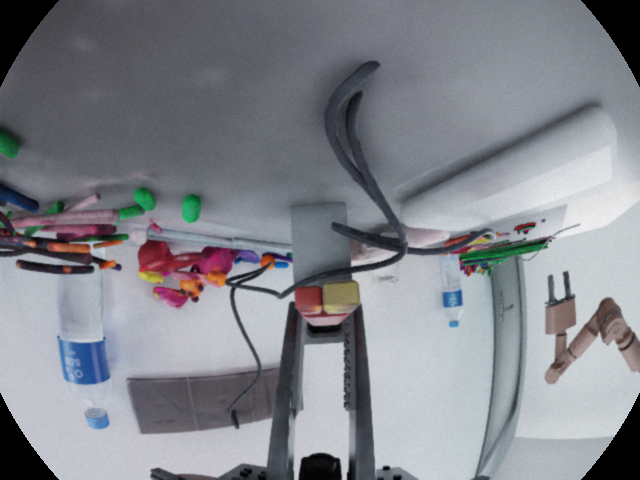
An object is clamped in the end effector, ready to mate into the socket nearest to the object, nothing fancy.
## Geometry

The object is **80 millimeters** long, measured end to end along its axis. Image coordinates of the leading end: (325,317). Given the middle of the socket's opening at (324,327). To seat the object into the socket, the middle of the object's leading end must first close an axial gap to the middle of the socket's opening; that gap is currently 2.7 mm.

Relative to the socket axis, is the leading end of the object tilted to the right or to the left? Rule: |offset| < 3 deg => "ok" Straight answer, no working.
ok
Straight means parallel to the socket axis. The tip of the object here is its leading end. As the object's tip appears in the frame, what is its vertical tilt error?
Tip tilted down
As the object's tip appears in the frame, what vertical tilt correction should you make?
Tip tilted up
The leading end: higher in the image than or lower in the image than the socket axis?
higher
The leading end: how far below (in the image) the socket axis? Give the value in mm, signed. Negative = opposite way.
-6.8
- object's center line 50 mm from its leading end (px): (325,307)
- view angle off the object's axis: 5 deg
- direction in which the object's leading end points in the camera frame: [0.02, 0.39, 0.92]
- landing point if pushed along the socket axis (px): (325,316)
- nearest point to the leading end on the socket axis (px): (324,327)
